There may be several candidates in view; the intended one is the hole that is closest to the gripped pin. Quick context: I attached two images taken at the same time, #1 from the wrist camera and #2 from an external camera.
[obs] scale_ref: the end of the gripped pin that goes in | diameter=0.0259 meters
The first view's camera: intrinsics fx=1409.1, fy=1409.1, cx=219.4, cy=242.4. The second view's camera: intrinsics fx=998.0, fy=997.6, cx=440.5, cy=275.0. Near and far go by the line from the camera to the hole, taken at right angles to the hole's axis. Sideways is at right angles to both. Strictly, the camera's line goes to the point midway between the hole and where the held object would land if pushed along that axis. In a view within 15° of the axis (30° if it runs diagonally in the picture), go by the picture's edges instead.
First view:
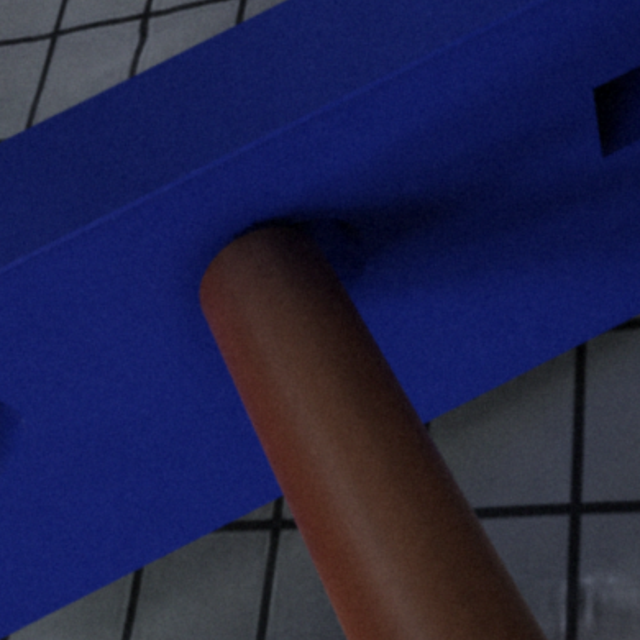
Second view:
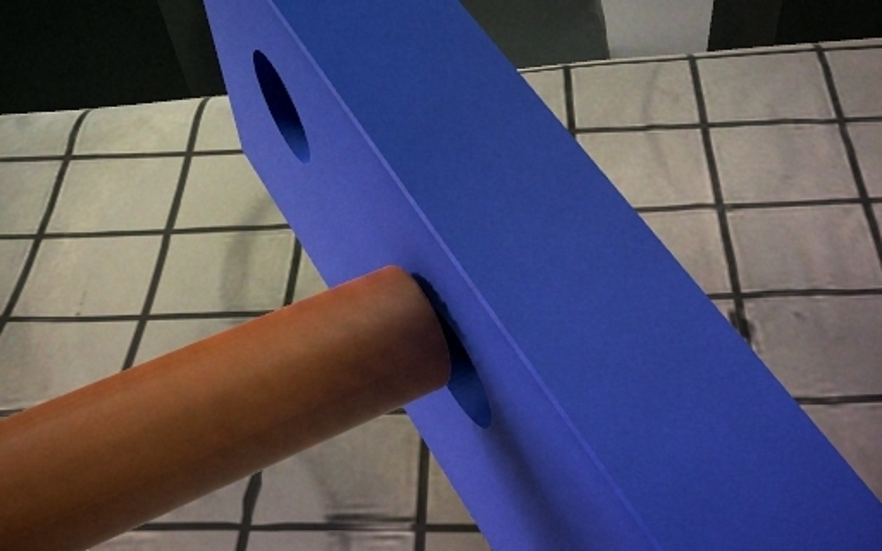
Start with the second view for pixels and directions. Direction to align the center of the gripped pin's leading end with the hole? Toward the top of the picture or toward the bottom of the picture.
Down
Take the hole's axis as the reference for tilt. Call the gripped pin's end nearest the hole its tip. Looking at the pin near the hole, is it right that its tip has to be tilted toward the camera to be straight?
Yes
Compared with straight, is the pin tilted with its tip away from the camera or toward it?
It's tilted with its tip away from the camera.
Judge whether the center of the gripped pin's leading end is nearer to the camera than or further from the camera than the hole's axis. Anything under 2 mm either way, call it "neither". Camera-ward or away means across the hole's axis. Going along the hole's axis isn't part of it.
Nearer
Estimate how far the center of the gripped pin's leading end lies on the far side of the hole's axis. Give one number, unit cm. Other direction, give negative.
-0.35
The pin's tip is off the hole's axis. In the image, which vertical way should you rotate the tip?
Up
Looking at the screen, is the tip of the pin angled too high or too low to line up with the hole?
Too low
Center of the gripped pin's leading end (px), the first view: (262, 279)
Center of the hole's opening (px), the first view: (301, 273)
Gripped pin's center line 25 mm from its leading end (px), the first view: (304, 362)
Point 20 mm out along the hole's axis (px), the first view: (342, 343)
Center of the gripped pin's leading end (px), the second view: (419, 324)
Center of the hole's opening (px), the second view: (453, 365)
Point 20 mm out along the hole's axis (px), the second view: (364, 413)
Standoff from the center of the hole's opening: 0.30 cm
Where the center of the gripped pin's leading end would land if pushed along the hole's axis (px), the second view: (432, 317)
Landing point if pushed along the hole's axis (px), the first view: (256, 269)
